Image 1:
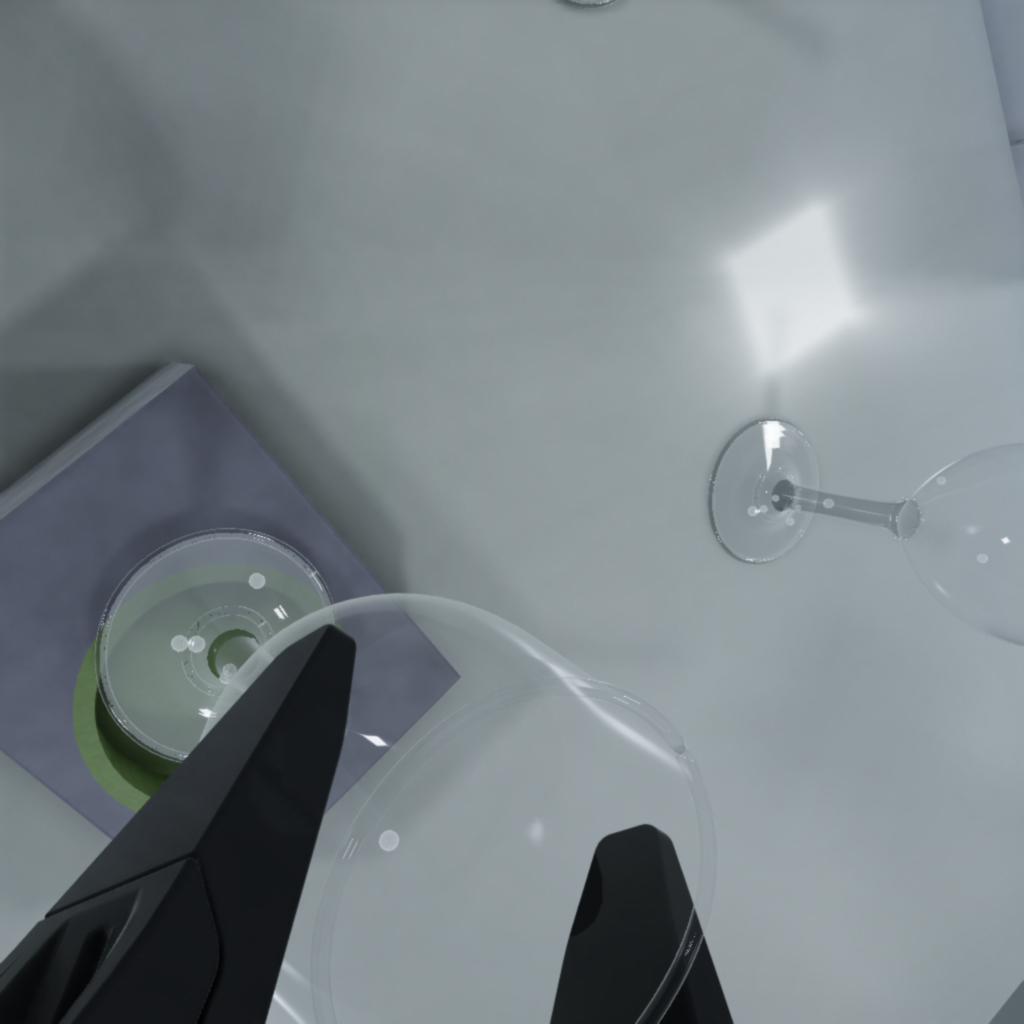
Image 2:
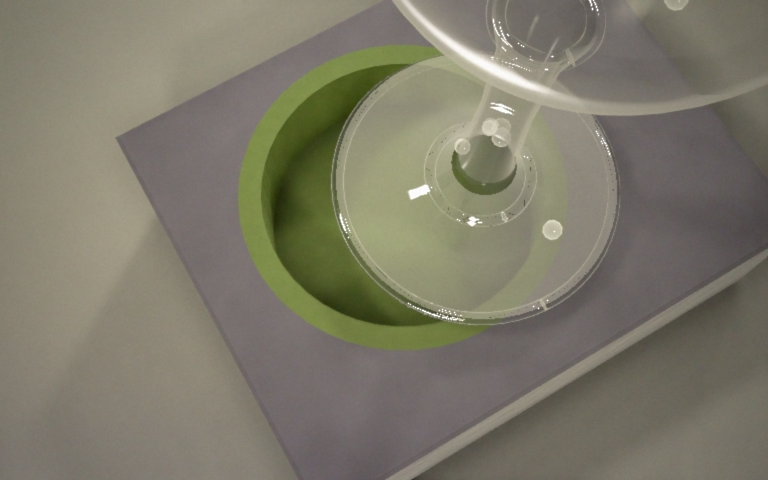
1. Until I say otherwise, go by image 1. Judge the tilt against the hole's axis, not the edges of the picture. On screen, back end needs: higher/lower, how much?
Lower, 4°

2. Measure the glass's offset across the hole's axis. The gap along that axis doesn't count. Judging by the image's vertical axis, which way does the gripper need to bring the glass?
Down

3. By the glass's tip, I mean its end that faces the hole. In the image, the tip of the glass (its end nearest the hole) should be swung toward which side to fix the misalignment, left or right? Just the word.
right

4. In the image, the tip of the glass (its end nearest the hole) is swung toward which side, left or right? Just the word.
left

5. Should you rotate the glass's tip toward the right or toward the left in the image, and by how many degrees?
Toward the right, 3°
